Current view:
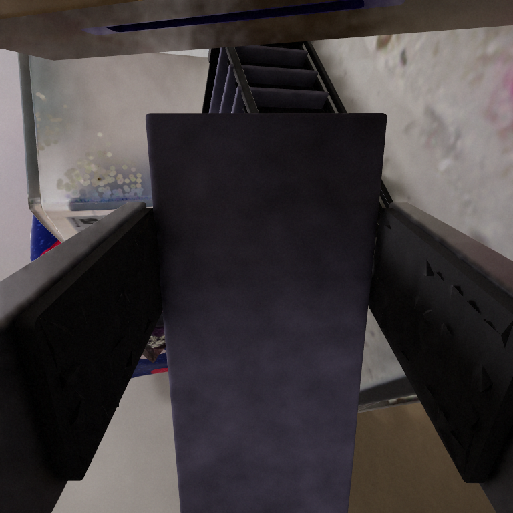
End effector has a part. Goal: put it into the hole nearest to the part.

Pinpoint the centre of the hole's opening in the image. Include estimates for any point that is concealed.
(222, 18)
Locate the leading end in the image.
(266, 113)
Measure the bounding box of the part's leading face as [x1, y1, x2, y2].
[145, 112, 387, 113]
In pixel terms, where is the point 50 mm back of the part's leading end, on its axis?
(264, 339)
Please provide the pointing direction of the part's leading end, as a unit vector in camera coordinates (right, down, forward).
[0.00, -0.95, -0.30]
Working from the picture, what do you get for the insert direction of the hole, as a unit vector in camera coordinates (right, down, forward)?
[0.01, -0.95, -0.32]
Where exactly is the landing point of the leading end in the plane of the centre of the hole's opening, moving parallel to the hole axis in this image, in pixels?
(267, 21)
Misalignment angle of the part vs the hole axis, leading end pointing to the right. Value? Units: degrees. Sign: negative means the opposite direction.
0
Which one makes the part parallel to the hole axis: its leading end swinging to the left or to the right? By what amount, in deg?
0°
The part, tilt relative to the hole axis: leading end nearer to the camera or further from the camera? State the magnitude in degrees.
Further, 1°
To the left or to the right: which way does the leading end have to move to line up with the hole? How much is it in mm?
Left, 8 mm
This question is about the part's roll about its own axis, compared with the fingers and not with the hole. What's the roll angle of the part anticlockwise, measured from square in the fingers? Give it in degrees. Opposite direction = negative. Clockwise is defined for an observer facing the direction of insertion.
-1
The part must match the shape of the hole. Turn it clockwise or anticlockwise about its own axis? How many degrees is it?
Anticlockwise, 20°
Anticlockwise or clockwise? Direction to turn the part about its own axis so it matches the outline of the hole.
Anticlockwise
